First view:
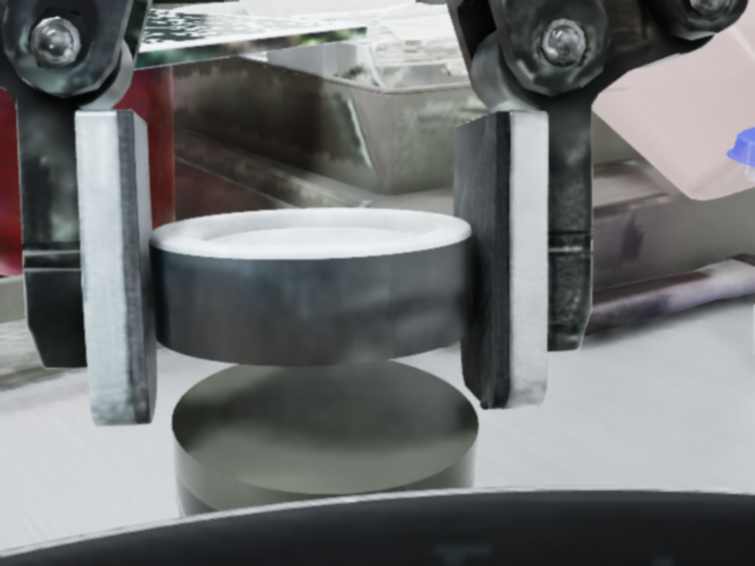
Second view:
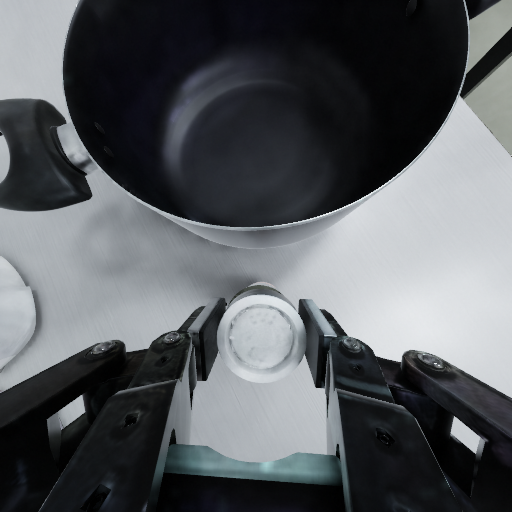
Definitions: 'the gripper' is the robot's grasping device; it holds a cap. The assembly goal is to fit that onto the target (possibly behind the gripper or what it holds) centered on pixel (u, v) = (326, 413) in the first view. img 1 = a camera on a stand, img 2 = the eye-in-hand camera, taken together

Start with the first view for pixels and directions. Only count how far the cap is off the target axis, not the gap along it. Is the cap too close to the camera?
No.
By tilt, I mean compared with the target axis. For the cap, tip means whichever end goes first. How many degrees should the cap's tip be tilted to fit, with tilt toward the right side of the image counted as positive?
-3°
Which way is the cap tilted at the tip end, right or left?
Right
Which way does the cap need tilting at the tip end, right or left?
Left
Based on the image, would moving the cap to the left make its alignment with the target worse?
Yes
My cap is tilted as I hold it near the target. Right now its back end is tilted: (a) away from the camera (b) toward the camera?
a
